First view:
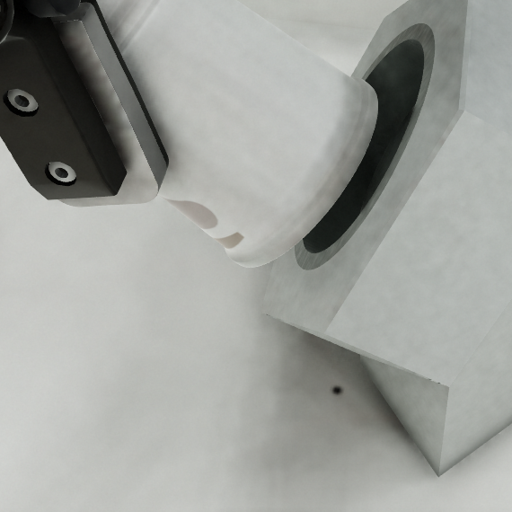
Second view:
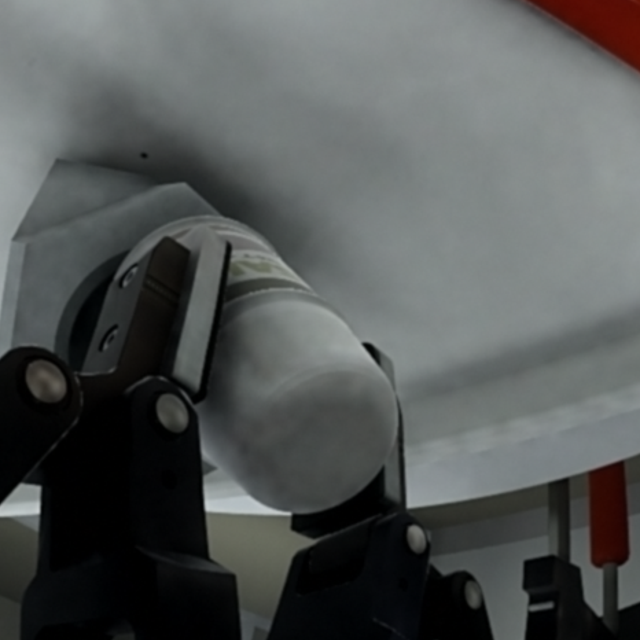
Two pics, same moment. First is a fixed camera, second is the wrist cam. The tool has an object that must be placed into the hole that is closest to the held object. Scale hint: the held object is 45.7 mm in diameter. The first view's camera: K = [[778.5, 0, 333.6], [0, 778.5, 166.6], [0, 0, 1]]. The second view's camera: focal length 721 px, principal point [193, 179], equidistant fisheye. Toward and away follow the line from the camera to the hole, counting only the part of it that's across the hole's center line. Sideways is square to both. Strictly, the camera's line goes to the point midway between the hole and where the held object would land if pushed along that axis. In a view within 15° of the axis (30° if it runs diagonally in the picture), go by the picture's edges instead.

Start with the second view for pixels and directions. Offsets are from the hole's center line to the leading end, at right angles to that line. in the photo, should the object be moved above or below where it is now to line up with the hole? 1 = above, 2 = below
2
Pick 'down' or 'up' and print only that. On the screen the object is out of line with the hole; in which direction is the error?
up
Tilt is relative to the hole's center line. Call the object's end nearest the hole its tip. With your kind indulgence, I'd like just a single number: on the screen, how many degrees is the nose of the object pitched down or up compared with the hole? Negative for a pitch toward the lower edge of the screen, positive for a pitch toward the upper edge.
+13°
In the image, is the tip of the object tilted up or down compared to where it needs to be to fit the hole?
up
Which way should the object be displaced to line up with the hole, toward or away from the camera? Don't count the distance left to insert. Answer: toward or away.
toward
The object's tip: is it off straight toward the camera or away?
Away, by 2°.
